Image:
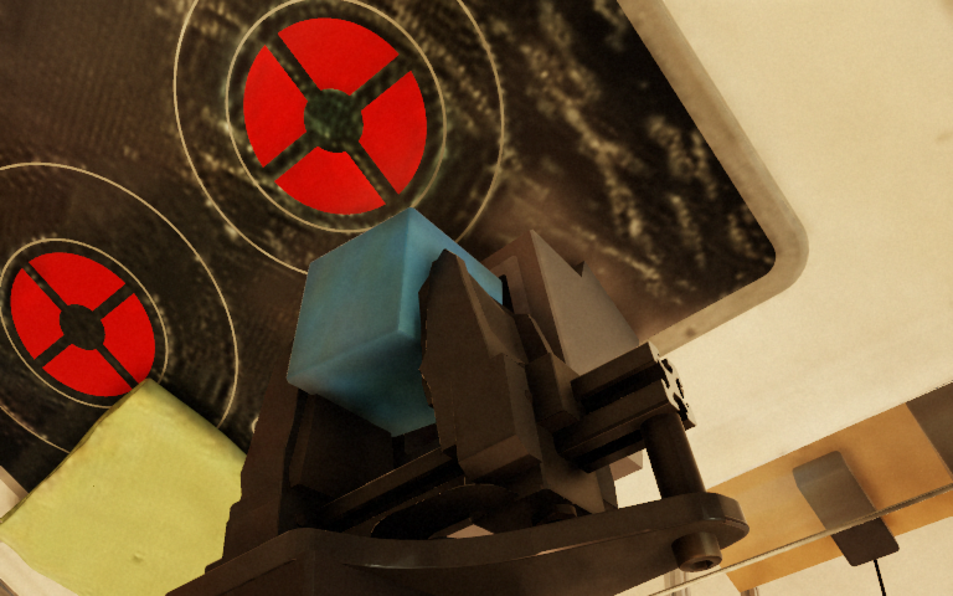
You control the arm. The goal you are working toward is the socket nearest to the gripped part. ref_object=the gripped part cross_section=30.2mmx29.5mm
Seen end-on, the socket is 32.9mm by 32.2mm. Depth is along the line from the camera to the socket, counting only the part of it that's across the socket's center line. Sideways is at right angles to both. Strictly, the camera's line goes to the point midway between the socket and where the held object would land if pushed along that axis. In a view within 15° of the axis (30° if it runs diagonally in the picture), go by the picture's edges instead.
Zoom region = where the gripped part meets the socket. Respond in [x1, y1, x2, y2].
[260, 220, 570, 530]
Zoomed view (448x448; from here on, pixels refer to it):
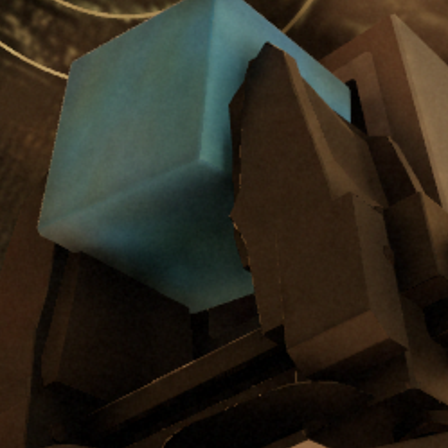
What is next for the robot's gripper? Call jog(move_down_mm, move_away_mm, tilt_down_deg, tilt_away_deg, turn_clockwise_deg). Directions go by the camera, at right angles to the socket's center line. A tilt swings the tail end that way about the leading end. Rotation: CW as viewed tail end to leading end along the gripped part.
jog(-0.6, 0.1, 0, 0, -10)
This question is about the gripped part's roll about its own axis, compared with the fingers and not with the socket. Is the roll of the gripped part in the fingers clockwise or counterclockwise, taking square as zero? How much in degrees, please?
8.9° clockwise
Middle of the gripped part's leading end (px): (273, 202)
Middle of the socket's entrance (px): (284, 205)
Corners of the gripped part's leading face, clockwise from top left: (205, 154), (354, 88), (356, 260), (191, 318)
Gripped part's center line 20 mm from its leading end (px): (181, 140)
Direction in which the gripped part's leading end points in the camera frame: [0.61, 0.48, 0.63]
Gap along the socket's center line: 2.3 mm
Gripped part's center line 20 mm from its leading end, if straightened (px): (182, 140)
